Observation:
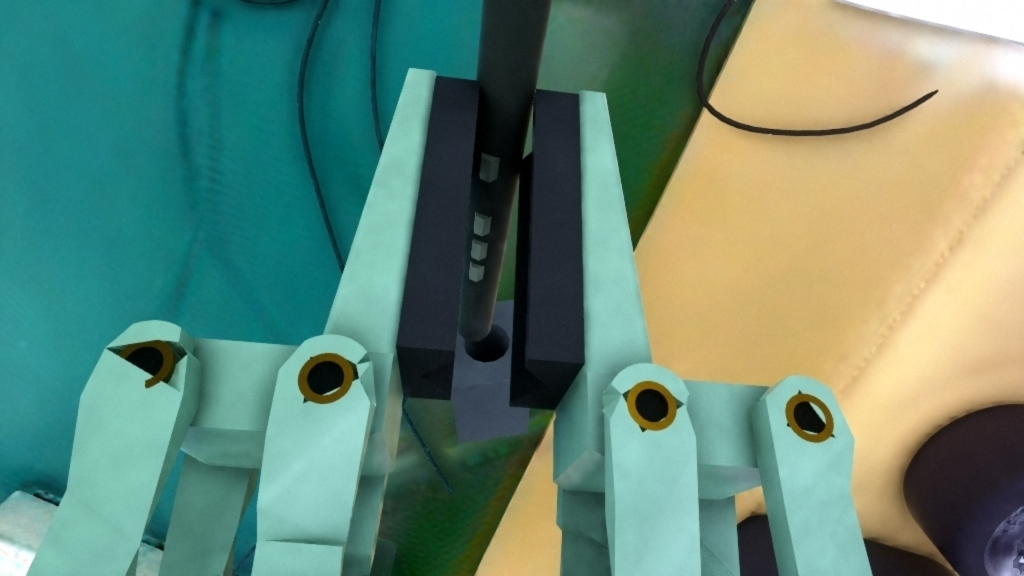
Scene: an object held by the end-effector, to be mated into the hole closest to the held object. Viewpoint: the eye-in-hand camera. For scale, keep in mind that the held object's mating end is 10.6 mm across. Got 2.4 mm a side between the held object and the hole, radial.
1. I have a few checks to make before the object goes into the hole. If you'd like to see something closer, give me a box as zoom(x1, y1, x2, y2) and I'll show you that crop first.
zoom(400, 190, 600, 390)
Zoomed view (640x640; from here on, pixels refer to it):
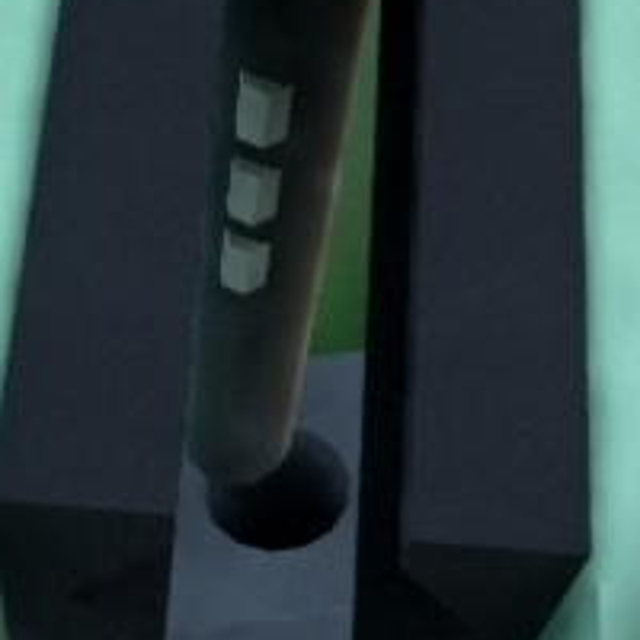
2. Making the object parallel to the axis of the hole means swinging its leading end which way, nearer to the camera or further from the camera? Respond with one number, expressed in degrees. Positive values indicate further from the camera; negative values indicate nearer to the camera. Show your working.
If it were straight, the object would be seen about 34° from end-on
It's seen about 28° from end-on
Its rear end leans 34 - 28 = 6° nearer to the camera, so its leading end points further from the camera
Final answer: -6
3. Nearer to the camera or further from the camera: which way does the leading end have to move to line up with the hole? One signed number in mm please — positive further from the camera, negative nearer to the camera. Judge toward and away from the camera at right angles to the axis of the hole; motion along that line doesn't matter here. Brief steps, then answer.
Leading end at (234, 442), hole at (276, 486)
Gap along the axis ≈ 14.2 mm
Pushed straight in, it lands at (239, 519)
Its miss has a component of 30.8 px nearer to the camera
Scale that way ≈ 8.25 px/mm
Offset = 30.8 / 8.25 = 3.7 mm
Final answer: 3.7
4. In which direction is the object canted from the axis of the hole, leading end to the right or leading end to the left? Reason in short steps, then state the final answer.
Leading end at (234, 442)
50 mm back along its center line: (277, 126)
If it were straight, that would be at (211, 71)
The difference has a component of 62.9 px to the right
At about 13.47 px/mm, that's 62.9 / 13.47 = 4.7 mm
Its rear end leans asin(4.7 / 50) = 5° that way, so its leading end points to the left
Final answer: left
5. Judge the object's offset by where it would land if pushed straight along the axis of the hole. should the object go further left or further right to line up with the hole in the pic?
further right
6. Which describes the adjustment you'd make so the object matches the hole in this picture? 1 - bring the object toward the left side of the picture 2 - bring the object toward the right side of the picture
2
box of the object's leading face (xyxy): [179, 395, 289, 491]
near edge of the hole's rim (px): (280, 551)
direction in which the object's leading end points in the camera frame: [-0.12, 0.52, 0.84]
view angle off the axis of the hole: 32°
